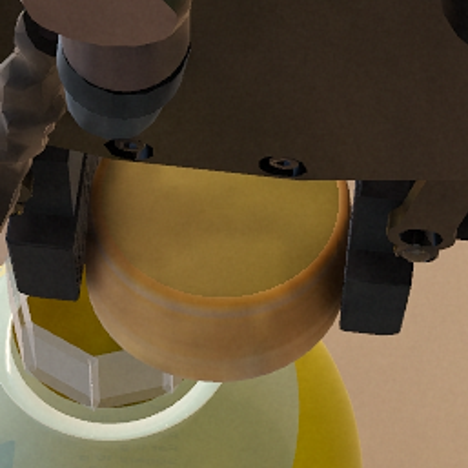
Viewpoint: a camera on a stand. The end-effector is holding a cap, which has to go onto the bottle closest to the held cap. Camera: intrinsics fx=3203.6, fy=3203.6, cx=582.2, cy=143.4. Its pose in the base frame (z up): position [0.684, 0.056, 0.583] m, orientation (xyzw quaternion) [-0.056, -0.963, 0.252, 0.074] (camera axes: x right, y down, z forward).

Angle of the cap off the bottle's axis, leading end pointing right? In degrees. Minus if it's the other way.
-1
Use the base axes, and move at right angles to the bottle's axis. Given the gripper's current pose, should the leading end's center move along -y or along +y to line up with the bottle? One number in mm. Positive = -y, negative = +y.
+5
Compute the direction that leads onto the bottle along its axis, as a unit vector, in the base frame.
[0.00, 0.00, -1.00]
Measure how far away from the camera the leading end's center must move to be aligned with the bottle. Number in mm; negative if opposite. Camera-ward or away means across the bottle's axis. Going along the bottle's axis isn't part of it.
+4
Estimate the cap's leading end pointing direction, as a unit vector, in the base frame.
[0.02, 0.08, -1.00]
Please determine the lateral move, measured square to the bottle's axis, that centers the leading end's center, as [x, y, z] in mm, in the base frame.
[12.4, -5.2, 0.0]
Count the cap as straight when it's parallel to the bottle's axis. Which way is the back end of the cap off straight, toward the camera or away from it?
Away from the camera, by 5°.
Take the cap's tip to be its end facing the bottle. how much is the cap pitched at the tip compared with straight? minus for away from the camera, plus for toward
+5°
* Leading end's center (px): (217, 271)
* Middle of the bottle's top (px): (111, 272)
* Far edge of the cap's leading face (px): (216, 162)
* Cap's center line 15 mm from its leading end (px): (220, 203)
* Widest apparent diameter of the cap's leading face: 262 px
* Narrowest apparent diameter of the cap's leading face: 220 px
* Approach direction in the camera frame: [-0.11, 0.49, 0.86]
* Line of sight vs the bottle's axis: 27°
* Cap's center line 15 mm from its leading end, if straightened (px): (219, 212)
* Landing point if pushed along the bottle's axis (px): (216, 302)
